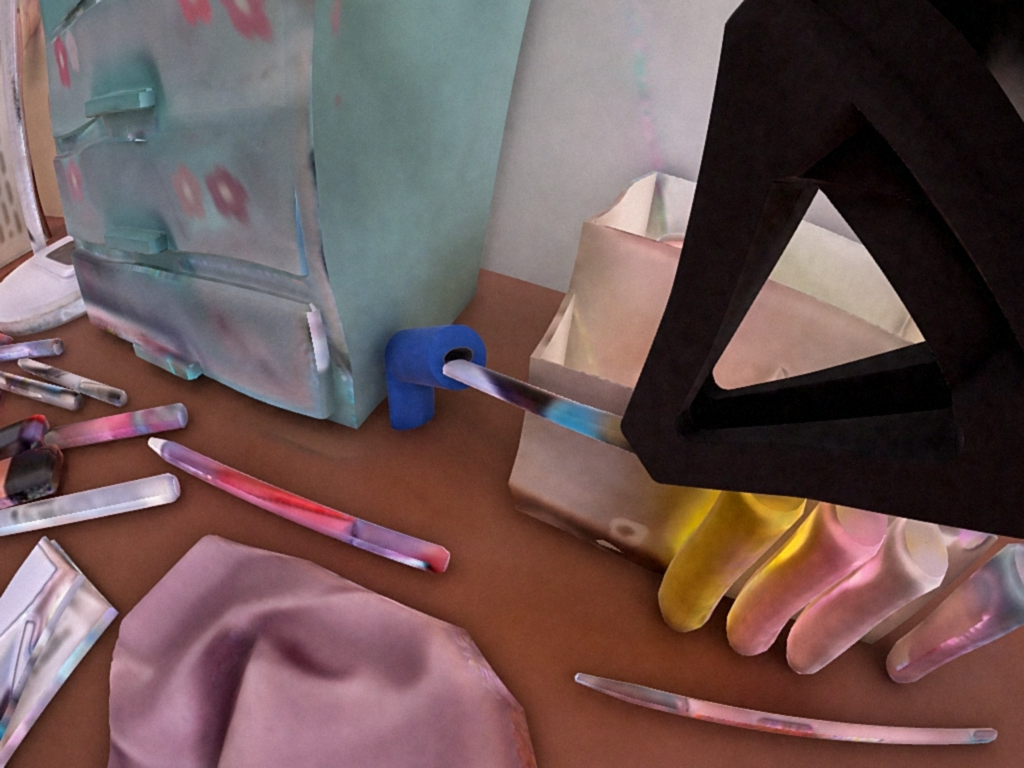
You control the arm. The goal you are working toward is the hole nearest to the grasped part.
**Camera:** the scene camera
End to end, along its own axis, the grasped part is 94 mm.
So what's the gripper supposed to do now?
Swing the grasped part's rear end 10 degrees up in the image and 11 degrees toward the camera, pivoting on its leading end. Shift the grasped part 2.7 mm up in the image and 3.1 mm away from the camera. Then guide it straight in.
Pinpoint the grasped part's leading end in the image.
[451, 365]
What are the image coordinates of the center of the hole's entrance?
[458, 357]
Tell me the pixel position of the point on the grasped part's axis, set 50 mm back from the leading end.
[580, 414]
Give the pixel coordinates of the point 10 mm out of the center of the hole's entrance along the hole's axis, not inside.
[474, 358]
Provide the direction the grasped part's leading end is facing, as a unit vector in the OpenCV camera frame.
[-0.68, -0.25, 0.69]
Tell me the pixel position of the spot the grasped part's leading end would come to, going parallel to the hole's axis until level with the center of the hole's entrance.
[449, 365]
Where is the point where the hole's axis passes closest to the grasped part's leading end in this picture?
[460, 357]
